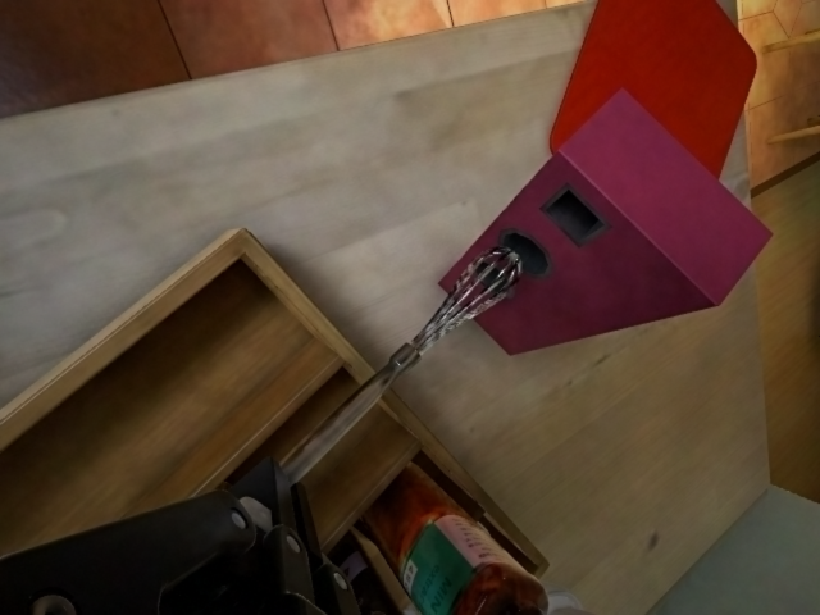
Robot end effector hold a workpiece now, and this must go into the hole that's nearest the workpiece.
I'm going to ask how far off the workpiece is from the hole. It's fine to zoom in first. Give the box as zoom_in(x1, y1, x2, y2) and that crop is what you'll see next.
zoom_in(400, 210, 580, 390)
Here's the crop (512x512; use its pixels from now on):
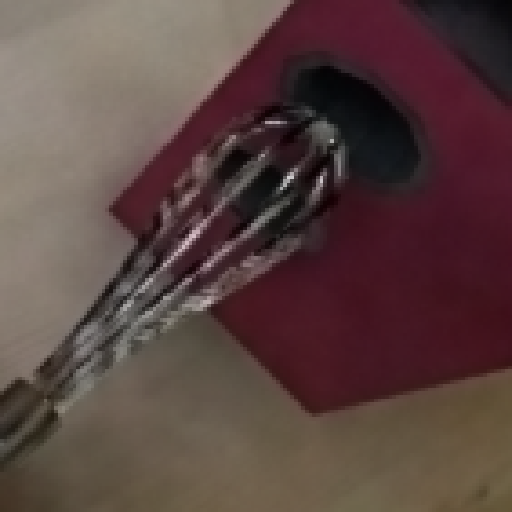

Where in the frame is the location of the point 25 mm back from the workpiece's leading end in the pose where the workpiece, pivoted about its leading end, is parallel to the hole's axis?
(206, 248)

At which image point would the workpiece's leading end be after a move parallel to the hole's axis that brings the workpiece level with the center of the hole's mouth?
(343, 106)

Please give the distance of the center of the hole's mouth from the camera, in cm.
18.2 cm

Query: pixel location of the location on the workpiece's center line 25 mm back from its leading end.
(201, 245)

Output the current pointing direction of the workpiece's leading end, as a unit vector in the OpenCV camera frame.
[0.71, -0.66, 0.24]

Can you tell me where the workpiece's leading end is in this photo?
(325, 125)

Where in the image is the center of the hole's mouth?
(354, 126)

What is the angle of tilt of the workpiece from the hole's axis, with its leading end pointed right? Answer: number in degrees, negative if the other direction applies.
2
